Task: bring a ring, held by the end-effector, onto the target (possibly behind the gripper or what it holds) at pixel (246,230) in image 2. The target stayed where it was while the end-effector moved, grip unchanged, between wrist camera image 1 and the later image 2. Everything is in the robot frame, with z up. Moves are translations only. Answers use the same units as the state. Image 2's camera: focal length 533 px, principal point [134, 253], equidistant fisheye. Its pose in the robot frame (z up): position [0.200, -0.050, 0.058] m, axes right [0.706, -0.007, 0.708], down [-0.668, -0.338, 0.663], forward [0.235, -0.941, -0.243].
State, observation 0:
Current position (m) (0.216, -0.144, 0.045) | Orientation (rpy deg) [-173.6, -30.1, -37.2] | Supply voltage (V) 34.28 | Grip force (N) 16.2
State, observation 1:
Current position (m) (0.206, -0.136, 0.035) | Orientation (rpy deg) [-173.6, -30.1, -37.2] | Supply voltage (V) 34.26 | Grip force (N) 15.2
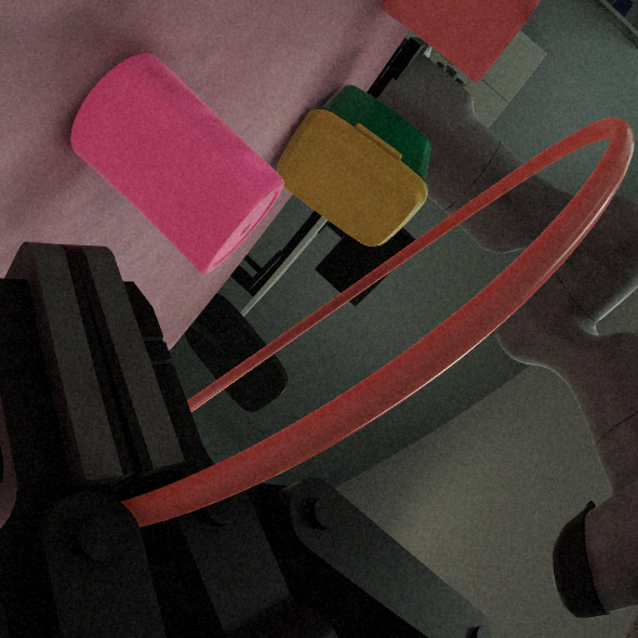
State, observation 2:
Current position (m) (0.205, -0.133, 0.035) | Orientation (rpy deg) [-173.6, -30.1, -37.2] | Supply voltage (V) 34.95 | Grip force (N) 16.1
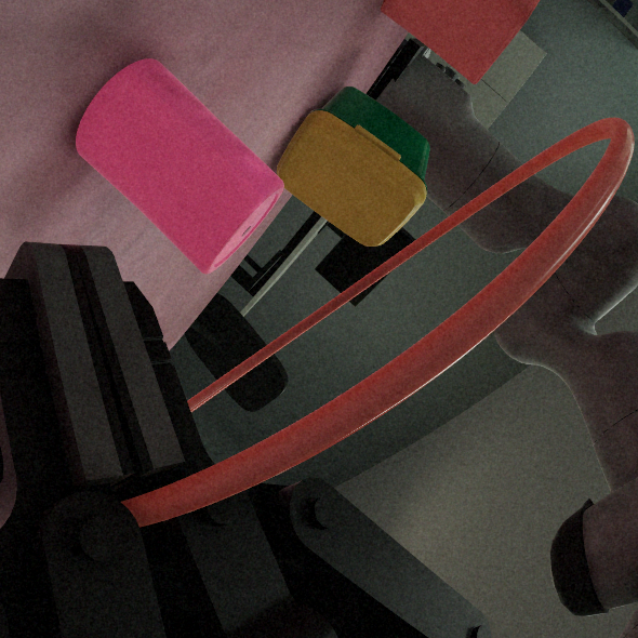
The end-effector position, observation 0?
(0.216, -0.144, 0.045)
